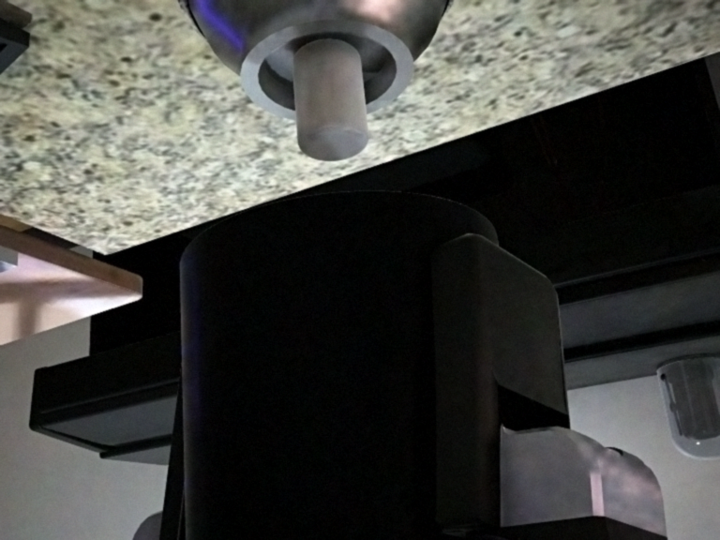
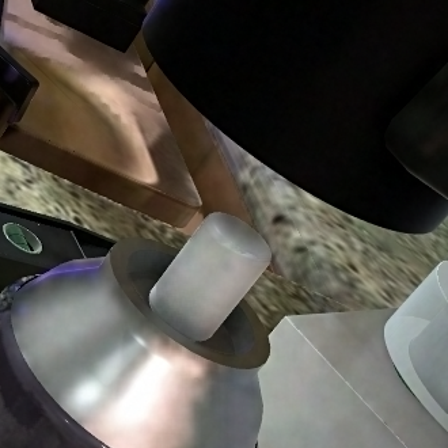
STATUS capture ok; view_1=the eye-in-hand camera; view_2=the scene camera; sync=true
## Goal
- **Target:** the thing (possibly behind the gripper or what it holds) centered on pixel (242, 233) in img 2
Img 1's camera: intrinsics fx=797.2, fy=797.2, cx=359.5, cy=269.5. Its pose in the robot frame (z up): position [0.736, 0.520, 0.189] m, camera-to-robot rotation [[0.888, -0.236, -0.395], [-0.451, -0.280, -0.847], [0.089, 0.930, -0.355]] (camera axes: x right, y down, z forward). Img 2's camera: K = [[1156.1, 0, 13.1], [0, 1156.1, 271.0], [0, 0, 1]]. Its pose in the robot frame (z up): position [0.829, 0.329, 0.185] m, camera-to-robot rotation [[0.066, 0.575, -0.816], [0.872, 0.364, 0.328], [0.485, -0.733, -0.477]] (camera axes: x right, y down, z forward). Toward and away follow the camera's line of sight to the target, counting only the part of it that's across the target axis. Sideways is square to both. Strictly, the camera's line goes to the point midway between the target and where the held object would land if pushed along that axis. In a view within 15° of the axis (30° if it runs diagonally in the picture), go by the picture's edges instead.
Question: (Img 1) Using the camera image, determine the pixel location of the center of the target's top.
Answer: (334, 147)
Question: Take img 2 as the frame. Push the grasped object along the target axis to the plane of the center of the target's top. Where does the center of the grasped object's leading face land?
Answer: (218, 214)
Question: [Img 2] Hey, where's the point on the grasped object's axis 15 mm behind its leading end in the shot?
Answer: (355, 31)
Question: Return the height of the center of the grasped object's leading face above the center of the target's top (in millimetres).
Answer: 18.6 mm
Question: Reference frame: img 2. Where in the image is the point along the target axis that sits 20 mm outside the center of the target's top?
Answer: (323, 129)
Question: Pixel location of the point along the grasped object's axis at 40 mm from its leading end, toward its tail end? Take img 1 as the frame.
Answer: (364, 514)
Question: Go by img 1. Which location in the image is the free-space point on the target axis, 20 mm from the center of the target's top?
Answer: (343, 258)
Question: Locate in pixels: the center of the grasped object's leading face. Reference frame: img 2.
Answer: (291, 117)
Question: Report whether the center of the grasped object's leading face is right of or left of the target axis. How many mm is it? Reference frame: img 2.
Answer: left, 4.7 mm
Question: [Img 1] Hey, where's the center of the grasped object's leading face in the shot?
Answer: (340, 261)
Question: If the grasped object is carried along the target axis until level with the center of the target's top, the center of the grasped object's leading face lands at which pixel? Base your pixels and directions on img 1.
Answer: (331, 160)
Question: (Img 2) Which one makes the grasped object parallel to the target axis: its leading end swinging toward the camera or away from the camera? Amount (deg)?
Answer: 0 deg
